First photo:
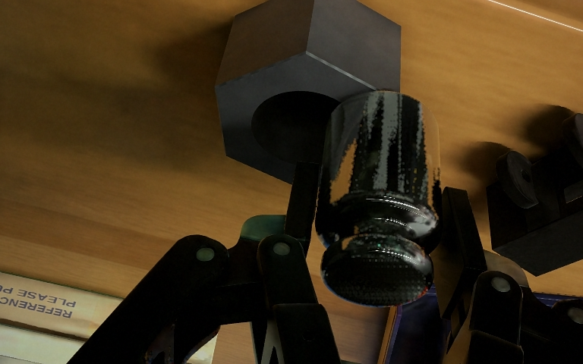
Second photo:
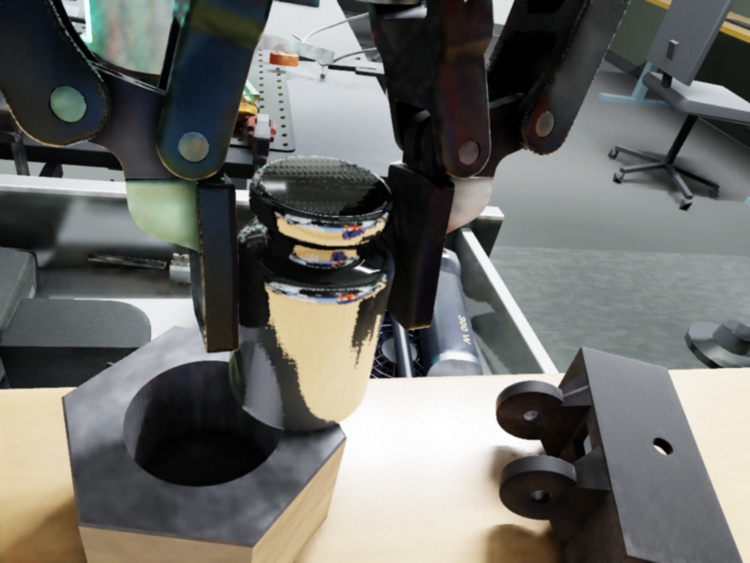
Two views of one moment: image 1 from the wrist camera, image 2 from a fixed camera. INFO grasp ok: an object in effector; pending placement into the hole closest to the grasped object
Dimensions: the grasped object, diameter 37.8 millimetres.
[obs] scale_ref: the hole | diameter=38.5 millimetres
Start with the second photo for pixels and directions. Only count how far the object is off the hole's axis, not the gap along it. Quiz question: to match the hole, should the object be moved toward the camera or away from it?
Toward it

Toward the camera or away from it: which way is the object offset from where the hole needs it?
Away

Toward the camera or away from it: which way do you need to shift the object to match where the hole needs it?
Toward

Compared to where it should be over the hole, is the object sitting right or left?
right

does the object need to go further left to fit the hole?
yes

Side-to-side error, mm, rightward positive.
22.7 mm
